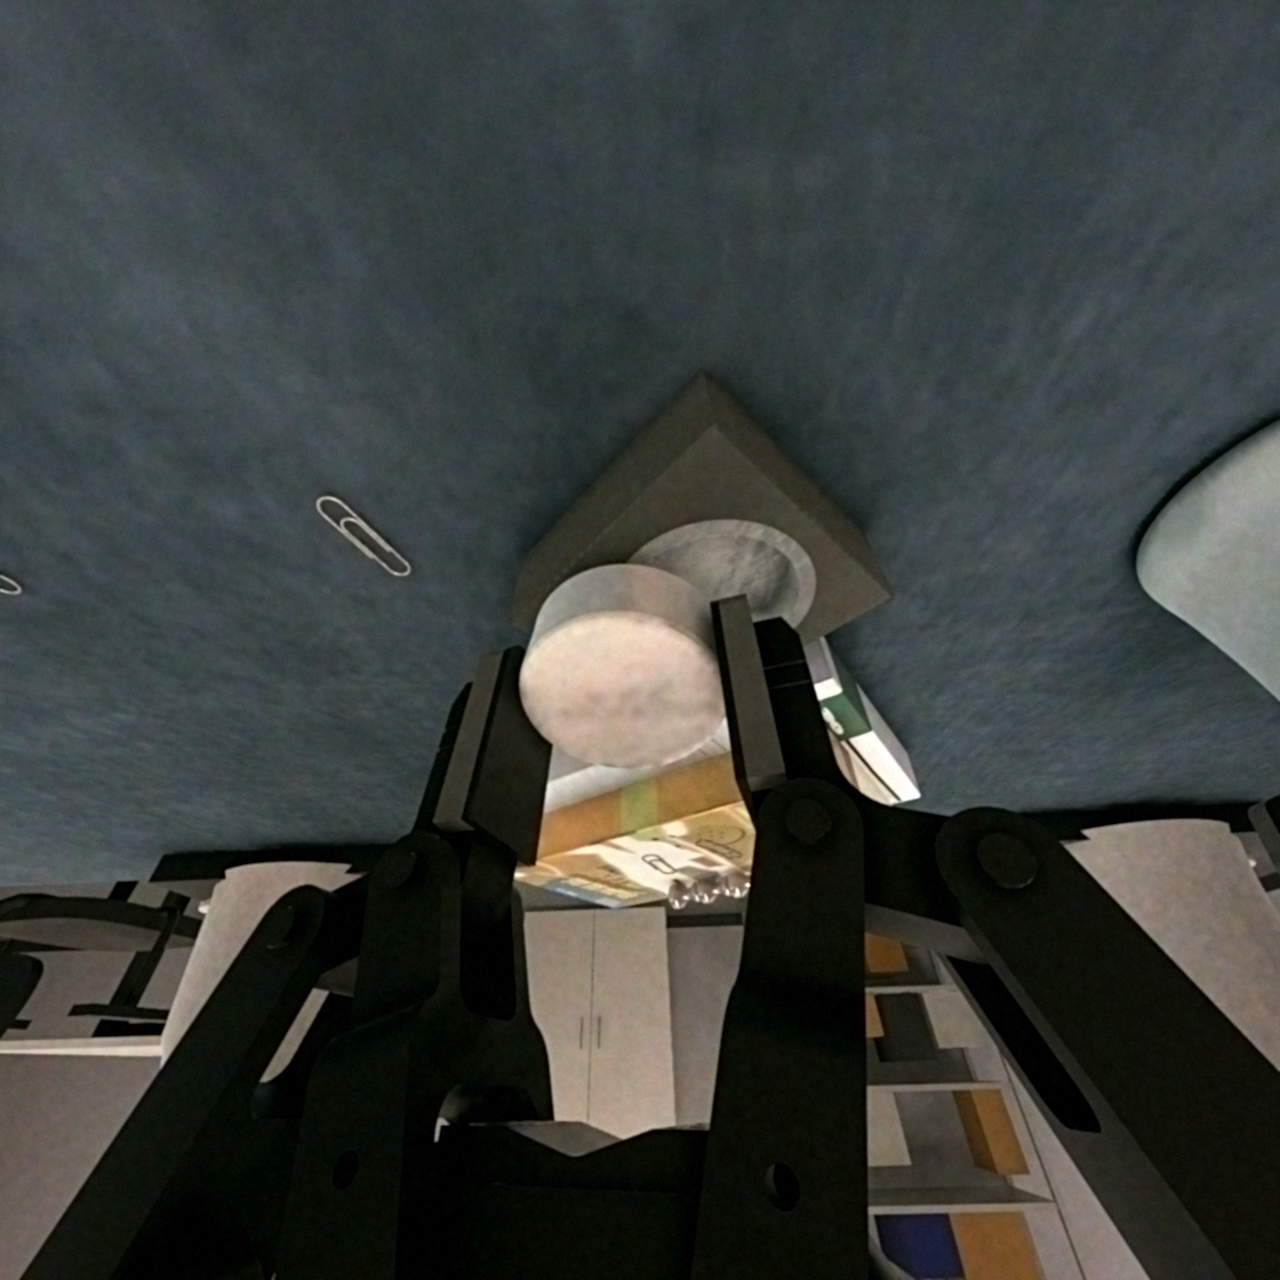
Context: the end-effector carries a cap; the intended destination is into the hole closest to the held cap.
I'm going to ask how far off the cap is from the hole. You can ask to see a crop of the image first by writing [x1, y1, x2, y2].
[300, 230, 950, 880]
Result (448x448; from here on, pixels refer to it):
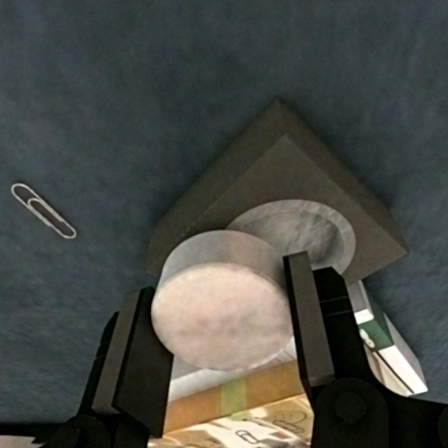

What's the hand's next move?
Tilt the cap's rear end 3° right and 14° away from the camera, pivoting on its leading end. Shift the cap 19.7 mm right and 6.4 mm away from the camera. Then guide it straight in.

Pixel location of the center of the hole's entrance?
(284, 257)

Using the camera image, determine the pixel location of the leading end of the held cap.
(227, 287)

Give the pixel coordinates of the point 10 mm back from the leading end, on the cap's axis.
(224, 308)

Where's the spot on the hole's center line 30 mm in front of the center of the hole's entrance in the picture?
(295, 329)

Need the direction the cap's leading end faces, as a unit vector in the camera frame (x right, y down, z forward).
[0.05, -0.60, 0.80]

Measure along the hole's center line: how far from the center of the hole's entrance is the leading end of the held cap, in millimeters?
17.1 mm

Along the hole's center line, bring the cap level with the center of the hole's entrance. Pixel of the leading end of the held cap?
(226, 249)
